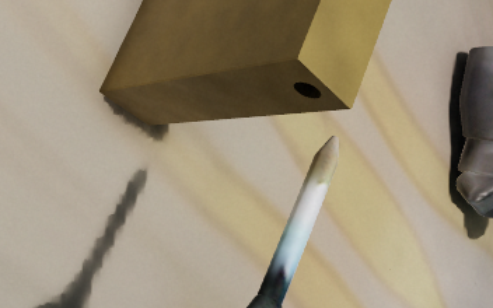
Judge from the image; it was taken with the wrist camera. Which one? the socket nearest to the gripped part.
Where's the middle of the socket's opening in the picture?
[307, 90]

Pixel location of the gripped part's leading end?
[335, 136]

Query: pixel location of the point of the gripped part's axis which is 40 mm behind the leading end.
[274, 297]

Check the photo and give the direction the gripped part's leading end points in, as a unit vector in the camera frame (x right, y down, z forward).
[0.35, -0.88, 0.33]

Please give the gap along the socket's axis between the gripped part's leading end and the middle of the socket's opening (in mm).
8.3 mm

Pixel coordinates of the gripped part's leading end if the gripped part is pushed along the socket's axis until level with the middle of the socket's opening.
[346, 105]

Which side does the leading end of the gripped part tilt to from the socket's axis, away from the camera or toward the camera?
Away

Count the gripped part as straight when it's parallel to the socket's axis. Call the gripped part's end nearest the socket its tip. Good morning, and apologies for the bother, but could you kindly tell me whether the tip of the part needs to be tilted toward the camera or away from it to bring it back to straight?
Toward
